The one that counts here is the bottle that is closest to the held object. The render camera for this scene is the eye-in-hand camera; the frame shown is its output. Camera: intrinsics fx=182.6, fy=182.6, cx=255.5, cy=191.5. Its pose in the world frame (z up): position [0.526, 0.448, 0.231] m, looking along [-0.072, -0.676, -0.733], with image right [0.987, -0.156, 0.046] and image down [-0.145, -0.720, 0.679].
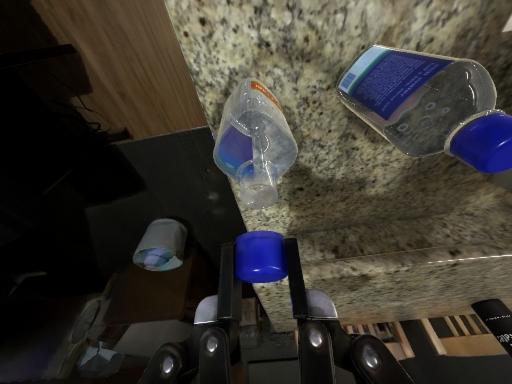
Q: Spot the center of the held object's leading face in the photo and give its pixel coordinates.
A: (259,240)
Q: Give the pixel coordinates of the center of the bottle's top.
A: (259,196)
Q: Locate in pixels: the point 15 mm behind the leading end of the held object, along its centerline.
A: (261,265)
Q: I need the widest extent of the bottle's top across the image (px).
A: 38
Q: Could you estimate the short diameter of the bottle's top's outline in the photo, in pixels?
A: 27
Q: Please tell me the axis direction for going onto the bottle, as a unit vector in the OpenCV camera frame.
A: [-0.05, -0.68, 0.73]
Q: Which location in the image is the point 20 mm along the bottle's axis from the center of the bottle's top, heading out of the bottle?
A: (261,220)
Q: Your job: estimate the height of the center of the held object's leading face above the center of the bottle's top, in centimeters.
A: 2.40
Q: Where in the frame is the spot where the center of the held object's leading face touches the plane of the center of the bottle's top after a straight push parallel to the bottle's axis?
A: (257,211)
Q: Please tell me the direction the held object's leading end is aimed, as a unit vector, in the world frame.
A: [0.03, 0.20, -0.98]
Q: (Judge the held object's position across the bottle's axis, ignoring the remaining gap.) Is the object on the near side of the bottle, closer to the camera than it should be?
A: No
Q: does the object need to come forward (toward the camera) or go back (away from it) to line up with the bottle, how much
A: forward, 14.0 mm
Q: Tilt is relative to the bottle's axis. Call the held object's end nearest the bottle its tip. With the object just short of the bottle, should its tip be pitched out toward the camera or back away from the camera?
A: Back away from the camera
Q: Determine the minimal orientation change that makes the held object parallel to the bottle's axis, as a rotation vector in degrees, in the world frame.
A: [-12, 2, 0]
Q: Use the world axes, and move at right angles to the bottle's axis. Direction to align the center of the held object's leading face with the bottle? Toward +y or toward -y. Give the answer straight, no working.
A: +y
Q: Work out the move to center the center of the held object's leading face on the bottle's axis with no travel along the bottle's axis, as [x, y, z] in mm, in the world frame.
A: [3.0, 13.8, 0.0]
